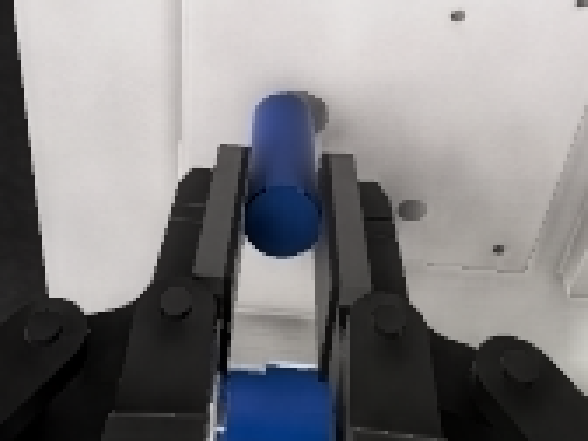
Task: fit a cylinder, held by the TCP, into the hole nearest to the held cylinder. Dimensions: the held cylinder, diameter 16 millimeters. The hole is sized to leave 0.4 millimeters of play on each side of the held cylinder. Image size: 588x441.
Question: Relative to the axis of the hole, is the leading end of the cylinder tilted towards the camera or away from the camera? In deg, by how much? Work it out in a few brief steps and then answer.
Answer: If it were straight, the cylinder would be seen about 42° from end-on
It's seen about 24° from end-on
Its tail end leans 42 - 24 = 18° towards the camera, so its leading end points away from the camera
Final answer: Away, 18°
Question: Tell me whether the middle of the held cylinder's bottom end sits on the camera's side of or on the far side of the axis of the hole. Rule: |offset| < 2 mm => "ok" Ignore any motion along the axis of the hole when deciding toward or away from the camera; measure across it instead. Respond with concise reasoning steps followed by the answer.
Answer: Leading end at (282, 120), hole at (297, 115)
Gap along the axis ≈ 6.4 mm
Pushed straight in, it lands at (283, 104)
Its miss has a component of 10.4 px towards the camera
Scale that way ≈ 2.8 px/mm
Offset = 10.4 / 2.8 = 3.7 mm
Final answer: Camera's side
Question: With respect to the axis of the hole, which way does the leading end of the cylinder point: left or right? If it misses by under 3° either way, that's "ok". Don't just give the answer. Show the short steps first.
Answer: Leading end at (282, 120)
30 mm back along its center line: (282, 175)
If it were straight, that would be at (276, 209)
The difference has a component of 4.2 px right
At about 4.4 px/mm, that's 4.2 / 4.4 = 1.0 mm
Its tail end leans asin(1.0 / 30) = 2° that way, so its leading end points left
Final answer: ok
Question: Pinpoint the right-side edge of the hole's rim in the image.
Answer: (328, 117)
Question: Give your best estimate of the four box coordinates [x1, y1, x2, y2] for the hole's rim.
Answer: [266, 91, 328, 139]
